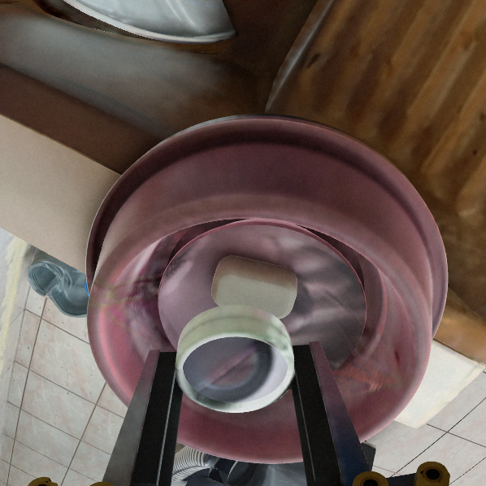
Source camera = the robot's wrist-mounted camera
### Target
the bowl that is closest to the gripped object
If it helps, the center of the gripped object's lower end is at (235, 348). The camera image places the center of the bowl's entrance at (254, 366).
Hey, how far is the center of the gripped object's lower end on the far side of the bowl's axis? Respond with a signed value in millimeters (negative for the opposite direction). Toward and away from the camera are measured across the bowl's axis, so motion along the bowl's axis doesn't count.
-18
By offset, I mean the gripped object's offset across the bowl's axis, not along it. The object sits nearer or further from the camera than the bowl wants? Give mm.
Nearer, 18 mm.
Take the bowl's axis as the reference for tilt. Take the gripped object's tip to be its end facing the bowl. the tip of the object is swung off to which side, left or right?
left
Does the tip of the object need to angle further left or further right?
Further right
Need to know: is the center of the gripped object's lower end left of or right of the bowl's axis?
left
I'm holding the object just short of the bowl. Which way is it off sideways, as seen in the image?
Left.
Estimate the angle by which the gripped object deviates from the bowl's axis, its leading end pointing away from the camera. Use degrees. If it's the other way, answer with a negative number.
-1
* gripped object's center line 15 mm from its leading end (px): (235, 373)
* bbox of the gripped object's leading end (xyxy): [178, 303, 291, 386]
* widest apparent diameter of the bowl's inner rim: 312 px
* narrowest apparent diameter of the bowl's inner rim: 238 px
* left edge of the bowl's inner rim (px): (102, 337)
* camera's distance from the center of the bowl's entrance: 20.7 cm
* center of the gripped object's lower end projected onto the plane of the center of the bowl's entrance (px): (238, 334)
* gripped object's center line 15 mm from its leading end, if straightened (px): (230, 372)
